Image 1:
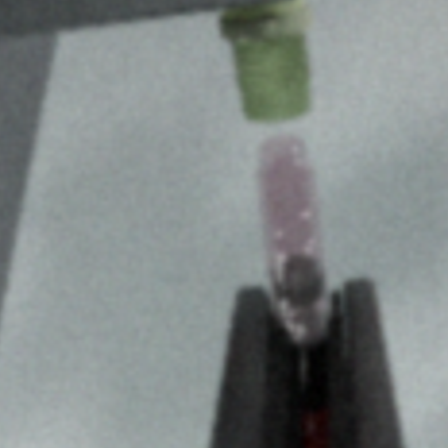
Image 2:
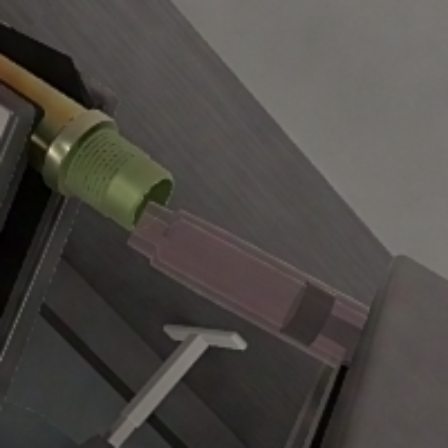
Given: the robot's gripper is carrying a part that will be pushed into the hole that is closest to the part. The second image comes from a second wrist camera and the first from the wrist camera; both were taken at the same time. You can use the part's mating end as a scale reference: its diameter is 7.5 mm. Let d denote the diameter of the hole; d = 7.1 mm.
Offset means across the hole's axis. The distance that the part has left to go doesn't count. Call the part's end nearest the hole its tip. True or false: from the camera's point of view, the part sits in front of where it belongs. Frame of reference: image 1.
True

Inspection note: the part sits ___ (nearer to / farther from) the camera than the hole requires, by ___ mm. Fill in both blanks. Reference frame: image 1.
Nearer to, 7 mm
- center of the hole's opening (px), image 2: (152, 203)
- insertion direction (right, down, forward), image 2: [-0.76, -0.54, 0.35]
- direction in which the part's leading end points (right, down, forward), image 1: [-0.12, -0.88, -0.46]
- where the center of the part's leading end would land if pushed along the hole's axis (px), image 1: (279, 128)
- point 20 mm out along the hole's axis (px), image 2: (289, 299)
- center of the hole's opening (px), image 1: (278, 113)
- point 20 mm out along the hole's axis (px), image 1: (298, 263)

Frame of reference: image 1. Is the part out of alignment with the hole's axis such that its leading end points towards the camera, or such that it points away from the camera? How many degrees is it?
towards, 21°
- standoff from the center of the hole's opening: 2 mm
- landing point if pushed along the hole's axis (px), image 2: (121, 210)
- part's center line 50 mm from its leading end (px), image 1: (315, 419)
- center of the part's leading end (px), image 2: (138, 222)
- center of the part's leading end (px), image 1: (282, 148)
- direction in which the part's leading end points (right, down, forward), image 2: [-0.88, -0.48, 0.02]
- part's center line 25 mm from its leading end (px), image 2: (336, 329)

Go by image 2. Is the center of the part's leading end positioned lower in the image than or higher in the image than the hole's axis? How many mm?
lower, 3 mm

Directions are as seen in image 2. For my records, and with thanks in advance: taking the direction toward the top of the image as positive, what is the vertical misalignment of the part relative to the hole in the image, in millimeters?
-3 mm

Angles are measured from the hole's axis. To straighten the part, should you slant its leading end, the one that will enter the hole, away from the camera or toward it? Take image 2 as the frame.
away
